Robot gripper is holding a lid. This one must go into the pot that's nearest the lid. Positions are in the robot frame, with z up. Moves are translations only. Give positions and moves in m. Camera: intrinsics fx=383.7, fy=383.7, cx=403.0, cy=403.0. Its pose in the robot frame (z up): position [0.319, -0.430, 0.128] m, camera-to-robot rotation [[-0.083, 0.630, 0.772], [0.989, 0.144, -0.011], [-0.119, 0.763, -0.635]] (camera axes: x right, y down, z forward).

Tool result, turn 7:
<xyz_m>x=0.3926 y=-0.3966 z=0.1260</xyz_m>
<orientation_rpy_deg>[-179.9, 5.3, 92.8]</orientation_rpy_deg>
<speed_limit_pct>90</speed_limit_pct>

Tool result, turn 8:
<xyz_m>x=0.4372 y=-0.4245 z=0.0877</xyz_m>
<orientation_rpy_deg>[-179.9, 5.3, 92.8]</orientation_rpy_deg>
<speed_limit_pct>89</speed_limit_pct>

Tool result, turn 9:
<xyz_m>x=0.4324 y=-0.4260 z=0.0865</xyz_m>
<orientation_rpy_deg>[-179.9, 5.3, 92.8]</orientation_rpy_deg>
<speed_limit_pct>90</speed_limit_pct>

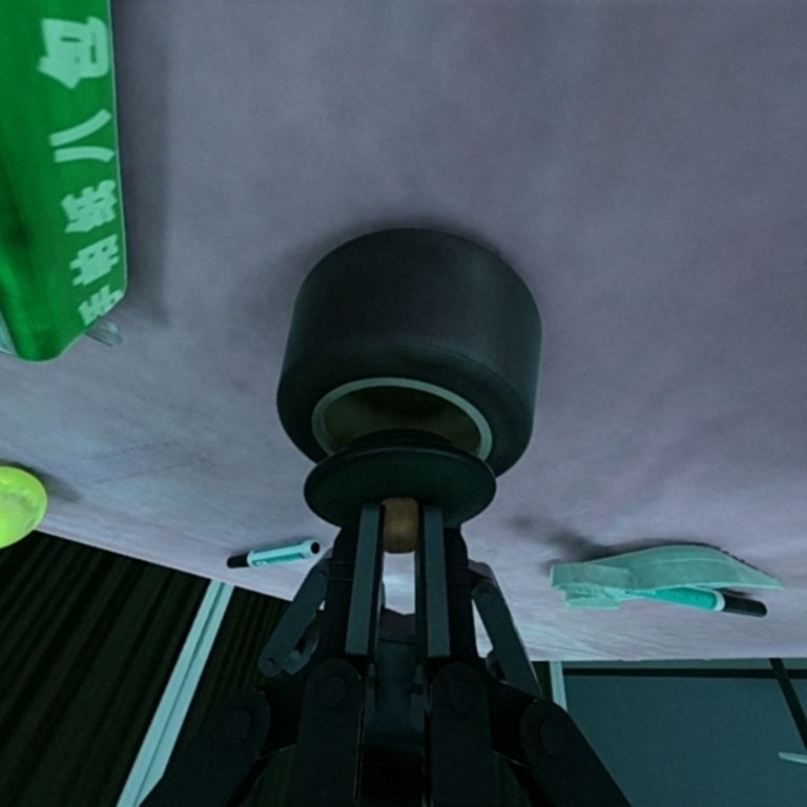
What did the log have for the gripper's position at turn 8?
x=0.4372 y=-0.4245 z=0.0877
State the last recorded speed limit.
90%
